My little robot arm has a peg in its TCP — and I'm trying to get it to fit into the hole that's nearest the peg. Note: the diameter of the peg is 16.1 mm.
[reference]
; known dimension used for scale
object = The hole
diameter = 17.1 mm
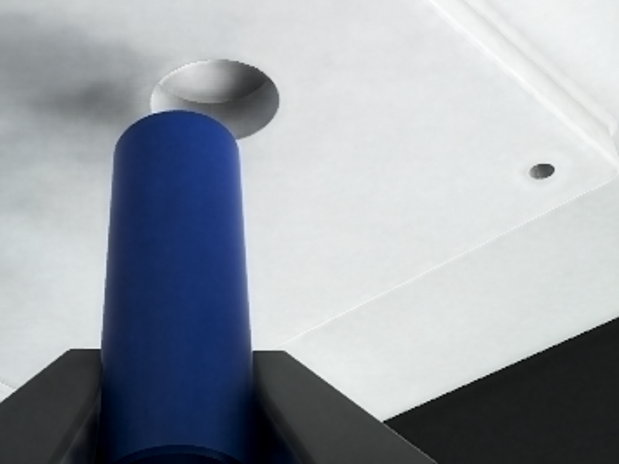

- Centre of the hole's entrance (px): (215, 103)
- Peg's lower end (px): (176, 157)
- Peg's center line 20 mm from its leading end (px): (176, 274)
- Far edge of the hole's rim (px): (215, 143)
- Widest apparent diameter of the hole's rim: 127 px
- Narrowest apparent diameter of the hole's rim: 83 px
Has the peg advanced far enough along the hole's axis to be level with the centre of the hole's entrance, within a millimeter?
No
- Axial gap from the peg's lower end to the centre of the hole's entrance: 11.2 mm
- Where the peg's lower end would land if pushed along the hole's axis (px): (175, 90)
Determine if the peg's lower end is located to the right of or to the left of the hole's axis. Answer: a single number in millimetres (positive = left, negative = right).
5.2
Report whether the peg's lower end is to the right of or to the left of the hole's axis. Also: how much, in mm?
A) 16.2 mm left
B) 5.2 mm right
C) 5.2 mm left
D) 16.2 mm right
C
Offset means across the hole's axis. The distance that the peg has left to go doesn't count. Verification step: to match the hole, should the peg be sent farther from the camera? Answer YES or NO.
YES
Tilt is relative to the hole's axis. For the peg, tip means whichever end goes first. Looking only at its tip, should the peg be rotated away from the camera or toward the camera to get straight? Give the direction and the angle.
Toward the camera, 11°
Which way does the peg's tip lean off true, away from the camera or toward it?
Away
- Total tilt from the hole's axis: 11 deg
